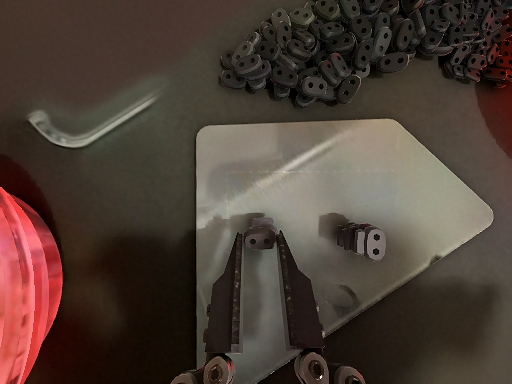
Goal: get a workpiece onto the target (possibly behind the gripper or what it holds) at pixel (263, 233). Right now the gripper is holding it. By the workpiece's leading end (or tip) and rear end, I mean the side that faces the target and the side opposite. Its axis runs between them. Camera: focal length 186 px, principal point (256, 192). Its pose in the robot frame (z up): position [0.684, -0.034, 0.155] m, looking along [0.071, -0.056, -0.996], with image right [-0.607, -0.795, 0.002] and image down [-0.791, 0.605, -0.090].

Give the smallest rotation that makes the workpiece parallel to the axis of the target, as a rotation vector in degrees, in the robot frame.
[15, 22, 0]
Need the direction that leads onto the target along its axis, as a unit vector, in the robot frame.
[0.00, 0.00, -1.00]
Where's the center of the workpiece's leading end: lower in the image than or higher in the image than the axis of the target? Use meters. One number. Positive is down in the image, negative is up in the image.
-0.0001
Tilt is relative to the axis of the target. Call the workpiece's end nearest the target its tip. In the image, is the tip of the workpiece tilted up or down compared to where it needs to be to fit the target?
up
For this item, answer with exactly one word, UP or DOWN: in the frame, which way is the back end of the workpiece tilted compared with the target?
DOWN
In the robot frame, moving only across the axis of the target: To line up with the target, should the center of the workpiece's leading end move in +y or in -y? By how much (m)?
-y, 0.0023 m
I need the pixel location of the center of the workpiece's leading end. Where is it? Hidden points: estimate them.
(259, 234)
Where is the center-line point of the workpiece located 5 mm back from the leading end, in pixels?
(259, 239)
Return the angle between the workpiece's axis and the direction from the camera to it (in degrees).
34.6°
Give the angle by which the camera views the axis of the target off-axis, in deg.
7.9°
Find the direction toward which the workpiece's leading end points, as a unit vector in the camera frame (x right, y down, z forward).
[-0.02, -0.37, 0.93]
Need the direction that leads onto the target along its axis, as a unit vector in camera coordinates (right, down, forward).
[0.00, 0.09, 1.00]
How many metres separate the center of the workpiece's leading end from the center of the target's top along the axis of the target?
Unclear from nearly end-on: about 0.0000 to 0.0150 m. A side view would settle it.
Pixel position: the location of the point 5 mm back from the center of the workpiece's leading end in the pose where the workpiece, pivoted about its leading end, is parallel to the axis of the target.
(259, 236)
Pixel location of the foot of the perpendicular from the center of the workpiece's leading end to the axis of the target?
(263, 235)
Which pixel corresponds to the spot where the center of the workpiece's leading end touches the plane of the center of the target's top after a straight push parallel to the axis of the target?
(259, 233)
